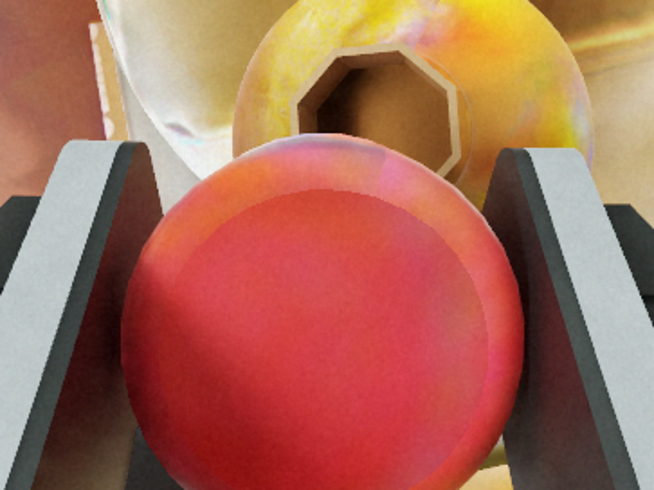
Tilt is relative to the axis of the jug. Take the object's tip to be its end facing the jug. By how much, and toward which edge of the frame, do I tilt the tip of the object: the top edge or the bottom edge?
4° toward the bottom edge
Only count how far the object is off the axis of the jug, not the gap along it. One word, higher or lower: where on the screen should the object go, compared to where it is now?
higher
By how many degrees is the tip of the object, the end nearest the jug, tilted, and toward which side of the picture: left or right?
12° to the left
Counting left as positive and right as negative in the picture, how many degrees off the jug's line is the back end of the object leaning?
-12°
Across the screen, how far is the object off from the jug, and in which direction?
1.5 mm to the left
